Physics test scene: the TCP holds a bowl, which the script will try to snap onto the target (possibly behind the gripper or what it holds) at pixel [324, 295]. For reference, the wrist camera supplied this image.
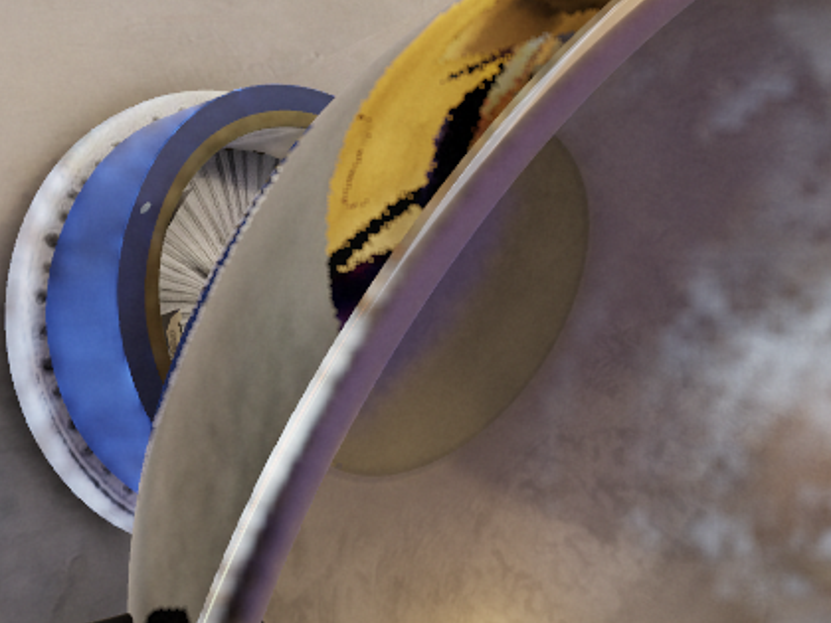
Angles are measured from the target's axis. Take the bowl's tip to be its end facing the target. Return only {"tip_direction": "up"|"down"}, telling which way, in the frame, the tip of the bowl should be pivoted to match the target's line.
{"tip_direction": "down"}
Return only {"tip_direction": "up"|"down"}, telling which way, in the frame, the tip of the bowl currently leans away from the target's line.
{"tip_direction": "up"}
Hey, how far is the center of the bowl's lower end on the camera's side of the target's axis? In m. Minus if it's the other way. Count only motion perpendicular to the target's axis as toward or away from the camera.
-0.0068
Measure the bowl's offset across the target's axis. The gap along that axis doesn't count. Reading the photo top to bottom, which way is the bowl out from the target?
Toward the bottom
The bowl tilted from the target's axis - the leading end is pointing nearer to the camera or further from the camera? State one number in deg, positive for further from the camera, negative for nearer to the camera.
7.1
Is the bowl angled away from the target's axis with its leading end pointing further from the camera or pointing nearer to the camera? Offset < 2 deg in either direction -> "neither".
further
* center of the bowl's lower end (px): (451, 298)
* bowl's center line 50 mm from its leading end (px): (635, 420)
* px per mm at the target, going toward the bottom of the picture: 4.7
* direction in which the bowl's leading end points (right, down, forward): [-0.71, -0.35, 0.61]
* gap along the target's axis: 0.0298 m
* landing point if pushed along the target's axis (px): (351, 315)
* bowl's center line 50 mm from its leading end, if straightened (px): (660, 264)
